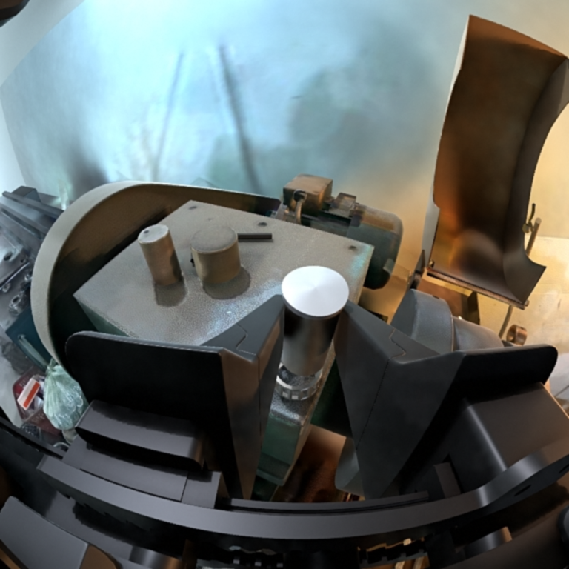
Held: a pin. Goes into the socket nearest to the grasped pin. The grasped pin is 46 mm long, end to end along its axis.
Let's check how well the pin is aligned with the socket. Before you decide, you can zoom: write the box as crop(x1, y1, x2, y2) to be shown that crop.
crop(200, 250, 400, 450)
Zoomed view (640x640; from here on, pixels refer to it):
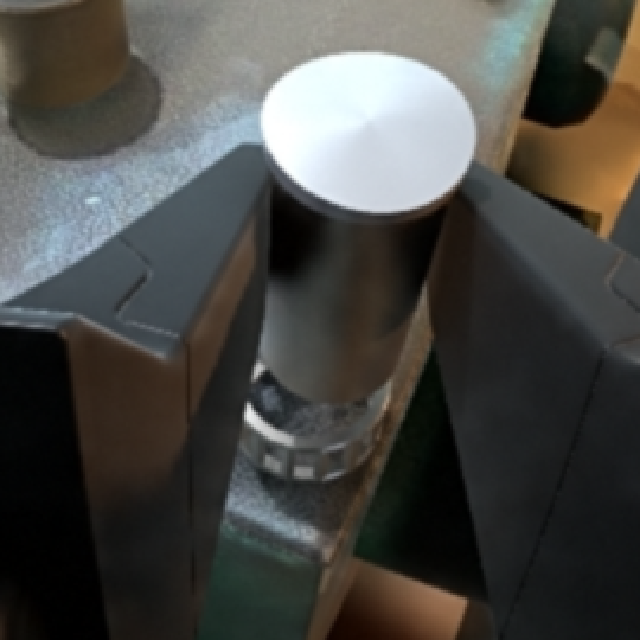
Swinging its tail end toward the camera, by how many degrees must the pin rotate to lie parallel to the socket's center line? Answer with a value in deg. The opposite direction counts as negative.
-2
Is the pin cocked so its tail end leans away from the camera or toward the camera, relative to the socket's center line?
Toward
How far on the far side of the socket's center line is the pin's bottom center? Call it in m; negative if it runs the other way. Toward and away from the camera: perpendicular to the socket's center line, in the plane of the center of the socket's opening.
0.000
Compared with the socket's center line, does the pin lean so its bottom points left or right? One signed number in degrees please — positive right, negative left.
-1
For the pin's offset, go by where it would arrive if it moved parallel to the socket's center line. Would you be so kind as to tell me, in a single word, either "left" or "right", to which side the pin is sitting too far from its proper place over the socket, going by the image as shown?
right
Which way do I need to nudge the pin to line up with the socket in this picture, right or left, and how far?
Left, 3 mm
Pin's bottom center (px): (331, 342)
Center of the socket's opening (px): (309, 376)
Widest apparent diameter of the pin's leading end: 141 px
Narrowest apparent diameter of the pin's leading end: 122 px
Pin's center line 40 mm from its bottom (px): (363, 159)
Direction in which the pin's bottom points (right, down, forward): [-0.03, 0.68, 0.73]
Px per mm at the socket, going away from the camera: 5.8
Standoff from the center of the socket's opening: 0.011 m
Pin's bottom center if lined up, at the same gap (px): (313, 340)
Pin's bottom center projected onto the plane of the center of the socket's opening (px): (326, 378)
